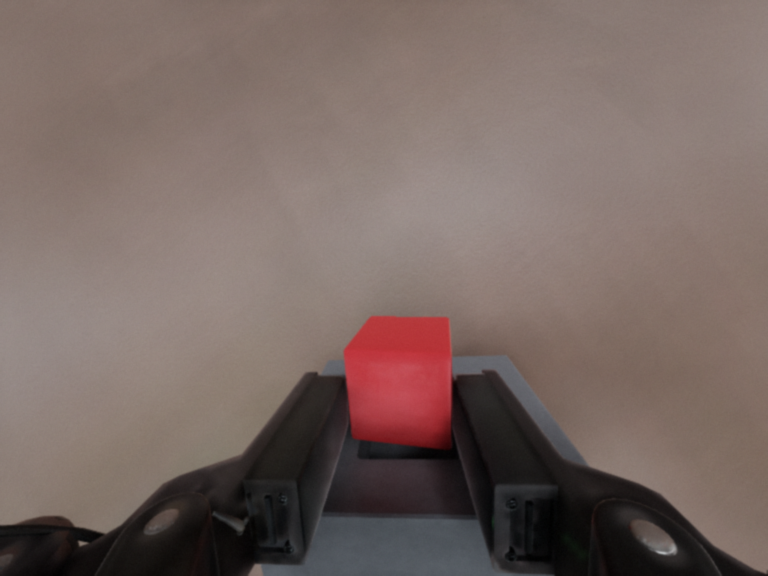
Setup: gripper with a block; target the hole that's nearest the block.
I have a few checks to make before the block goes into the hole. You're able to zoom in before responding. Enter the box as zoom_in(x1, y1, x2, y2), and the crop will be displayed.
zoom_in(270, 280, 500, 510)
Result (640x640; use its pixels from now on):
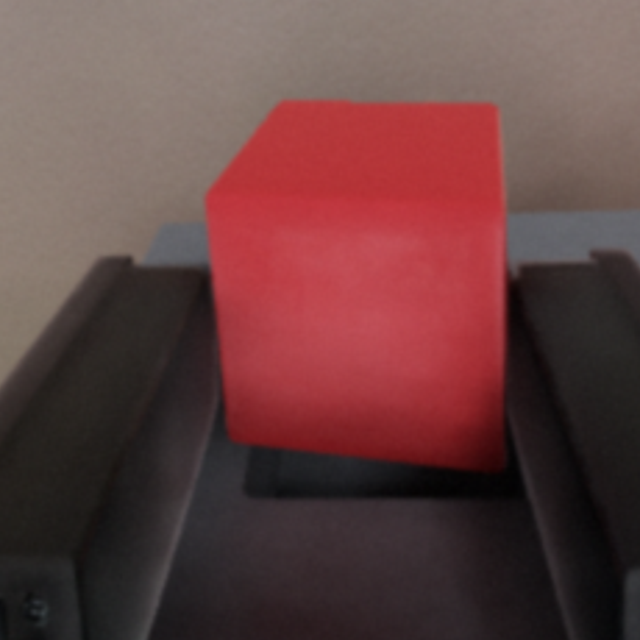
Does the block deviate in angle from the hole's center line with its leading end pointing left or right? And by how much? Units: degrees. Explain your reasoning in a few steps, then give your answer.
Leading end at [379, 368]
30 mm back along its center line: [370, 174]
If it were straight, that would be at [368, 178]
The difference has a component of 2.2 px right
At about 7.43 px/mm, that's 2.2 / 7.43 = 0.3 mm
Its tail end leans asin(0.3 / 30) = 1° that way, so its leading end points left
So: Left, 1°
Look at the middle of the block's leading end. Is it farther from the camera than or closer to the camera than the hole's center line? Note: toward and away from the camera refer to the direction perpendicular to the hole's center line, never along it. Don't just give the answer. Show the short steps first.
Leading end at [379, 368], hole at [393, 383]
Gap along the axis ≈ 0.8 mm
Pushed straight in, it lands at [379, 373]
Its miss has a component of 10.8 px farther from the camera
Scale that way ≈ 5.01 px/mm
Offset = 10.8 / 5.01 = 2.2 mm
So: Farther
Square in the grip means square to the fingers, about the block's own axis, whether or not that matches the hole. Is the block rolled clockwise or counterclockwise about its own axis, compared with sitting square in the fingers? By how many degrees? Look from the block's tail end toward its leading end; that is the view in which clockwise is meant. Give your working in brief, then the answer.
Across its leading end, its midline runs from [263, 358] to [504, 379]
Square in the fingers, that would run from [259, 369] to [502, 367]
So it's rolled about 8° clockwise
So: Clockwise, 8°
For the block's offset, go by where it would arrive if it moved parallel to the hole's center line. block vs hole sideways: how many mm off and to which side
1.9 mm, left
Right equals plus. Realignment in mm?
1.9 mm
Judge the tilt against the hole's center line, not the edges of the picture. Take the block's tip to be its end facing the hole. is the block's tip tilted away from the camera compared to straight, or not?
no
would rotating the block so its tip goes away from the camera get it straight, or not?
yes
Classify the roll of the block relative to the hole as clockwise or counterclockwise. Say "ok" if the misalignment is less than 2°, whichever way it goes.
Clockwise
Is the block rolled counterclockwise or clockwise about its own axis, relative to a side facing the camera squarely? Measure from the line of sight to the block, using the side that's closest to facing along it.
Clockwise
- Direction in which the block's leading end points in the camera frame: [0.06, 0.98, 0.21]
